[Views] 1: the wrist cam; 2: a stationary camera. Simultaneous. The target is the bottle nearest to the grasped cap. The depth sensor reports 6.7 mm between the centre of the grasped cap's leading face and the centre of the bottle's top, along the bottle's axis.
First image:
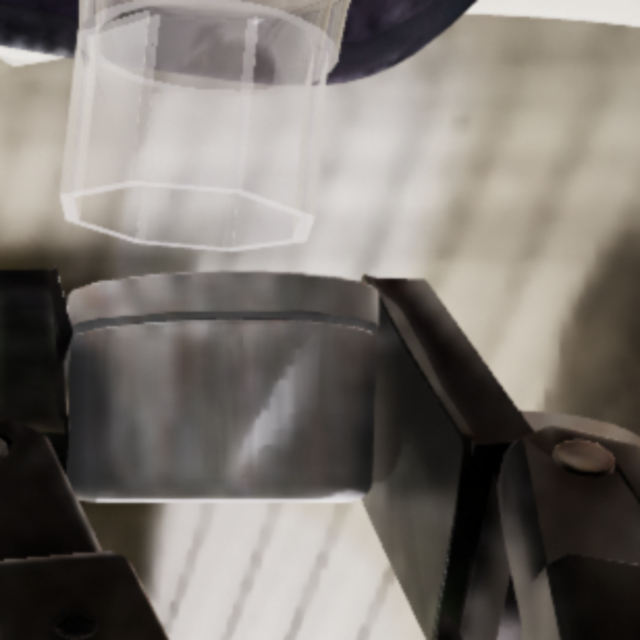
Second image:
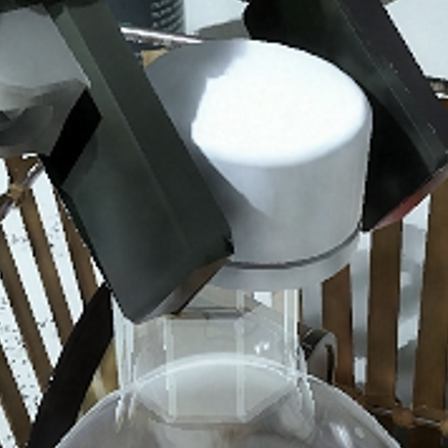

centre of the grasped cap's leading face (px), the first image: (220, 294)
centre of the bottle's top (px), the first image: (185, 219)
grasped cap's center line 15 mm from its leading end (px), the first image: (222, 444)
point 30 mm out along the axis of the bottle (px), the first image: (155, 519)
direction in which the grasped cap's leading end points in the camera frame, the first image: [0.00, -0.99, 0.14]
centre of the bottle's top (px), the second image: (205, 267)
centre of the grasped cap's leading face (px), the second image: (240, 222)
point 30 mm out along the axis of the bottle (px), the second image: (196, 78)
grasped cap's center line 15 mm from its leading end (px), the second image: (251, 126)
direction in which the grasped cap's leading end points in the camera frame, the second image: [-0.07, 0.85, 0.52]
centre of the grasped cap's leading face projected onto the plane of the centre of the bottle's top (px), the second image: (241, 262)
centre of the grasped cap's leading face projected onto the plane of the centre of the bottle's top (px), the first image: (226, 230)
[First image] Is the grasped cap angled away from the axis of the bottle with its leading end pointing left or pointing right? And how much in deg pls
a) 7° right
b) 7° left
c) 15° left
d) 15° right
b
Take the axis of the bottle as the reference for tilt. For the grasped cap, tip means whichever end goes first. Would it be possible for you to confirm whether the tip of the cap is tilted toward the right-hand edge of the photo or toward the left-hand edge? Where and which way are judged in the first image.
It is tilted toward the left-hand edge.
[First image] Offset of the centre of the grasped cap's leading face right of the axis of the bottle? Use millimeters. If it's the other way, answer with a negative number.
+4.1
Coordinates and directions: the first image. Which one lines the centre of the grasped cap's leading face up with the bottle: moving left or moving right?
left
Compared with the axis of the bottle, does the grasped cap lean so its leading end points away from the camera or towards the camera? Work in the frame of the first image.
towards
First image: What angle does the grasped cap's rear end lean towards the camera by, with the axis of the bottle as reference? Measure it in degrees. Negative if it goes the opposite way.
-4
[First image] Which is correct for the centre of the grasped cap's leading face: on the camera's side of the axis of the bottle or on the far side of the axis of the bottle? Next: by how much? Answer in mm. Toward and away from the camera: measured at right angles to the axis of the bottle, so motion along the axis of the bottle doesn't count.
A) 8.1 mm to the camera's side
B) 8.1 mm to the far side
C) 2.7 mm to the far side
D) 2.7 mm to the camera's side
C
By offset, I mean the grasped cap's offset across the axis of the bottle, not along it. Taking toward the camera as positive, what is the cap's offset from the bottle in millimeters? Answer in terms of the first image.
-2.7 mm
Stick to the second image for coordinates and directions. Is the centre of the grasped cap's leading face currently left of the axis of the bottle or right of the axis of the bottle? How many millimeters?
4.9 mm right
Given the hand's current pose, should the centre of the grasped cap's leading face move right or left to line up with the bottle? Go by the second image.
left
